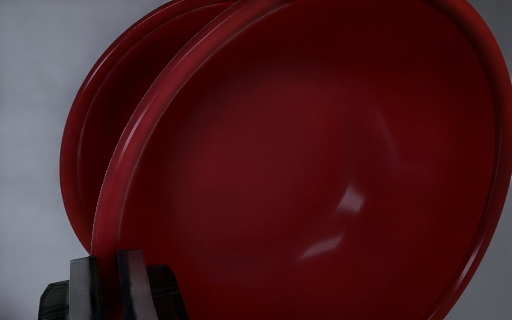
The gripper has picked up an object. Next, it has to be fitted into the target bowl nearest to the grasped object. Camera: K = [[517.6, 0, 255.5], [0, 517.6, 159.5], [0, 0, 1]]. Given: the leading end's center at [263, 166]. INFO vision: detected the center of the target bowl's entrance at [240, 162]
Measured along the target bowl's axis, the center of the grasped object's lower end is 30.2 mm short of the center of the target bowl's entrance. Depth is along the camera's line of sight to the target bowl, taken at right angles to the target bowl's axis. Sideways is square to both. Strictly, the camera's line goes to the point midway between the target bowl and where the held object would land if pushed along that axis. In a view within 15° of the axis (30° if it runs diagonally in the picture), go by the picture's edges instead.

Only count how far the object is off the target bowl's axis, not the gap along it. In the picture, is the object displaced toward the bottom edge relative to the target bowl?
No
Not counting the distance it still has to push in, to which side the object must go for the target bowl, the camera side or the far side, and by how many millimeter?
To the far side, 11 mm.
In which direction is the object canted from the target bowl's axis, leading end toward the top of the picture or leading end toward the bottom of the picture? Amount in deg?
down, 5 deg
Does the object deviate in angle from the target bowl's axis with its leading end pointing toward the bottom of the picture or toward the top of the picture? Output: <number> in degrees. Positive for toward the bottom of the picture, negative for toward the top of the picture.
5
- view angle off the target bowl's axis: 34 deg
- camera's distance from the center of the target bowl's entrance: 25.0 cm
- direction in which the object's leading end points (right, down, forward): [-0.47, -0.33, 0.82]
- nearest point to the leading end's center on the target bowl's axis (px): [267, 190]
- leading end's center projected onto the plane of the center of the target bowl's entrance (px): [235, 139]
